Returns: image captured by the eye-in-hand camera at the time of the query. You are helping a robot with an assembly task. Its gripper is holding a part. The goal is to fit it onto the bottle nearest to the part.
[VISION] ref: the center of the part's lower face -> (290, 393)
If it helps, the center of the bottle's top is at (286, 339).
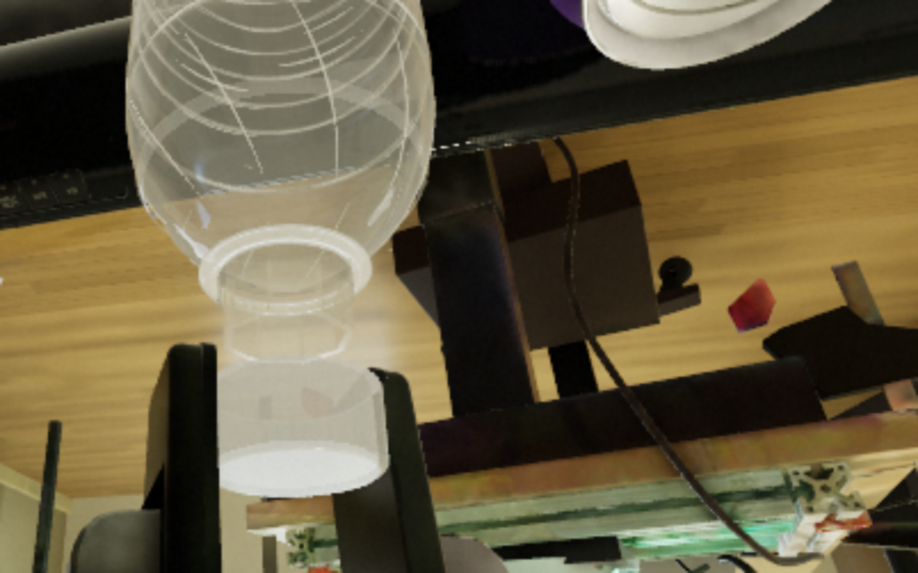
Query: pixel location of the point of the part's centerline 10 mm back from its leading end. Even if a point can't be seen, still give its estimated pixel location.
(293, 453)

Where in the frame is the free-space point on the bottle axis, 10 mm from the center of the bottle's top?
(288, 392)

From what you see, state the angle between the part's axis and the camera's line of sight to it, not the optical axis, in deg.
68°

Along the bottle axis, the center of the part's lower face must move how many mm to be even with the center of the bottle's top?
12.8 mm

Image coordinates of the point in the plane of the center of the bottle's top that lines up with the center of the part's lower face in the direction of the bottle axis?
(287, 322)

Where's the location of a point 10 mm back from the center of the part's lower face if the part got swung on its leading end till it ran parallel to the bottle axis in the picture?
(293, 454)

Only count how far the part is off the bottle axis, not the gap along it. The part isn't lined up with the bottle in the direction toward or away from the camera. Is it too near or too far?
Too near

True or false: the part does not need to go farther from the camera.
False

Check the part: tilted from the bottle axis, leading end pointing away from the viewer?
Yes
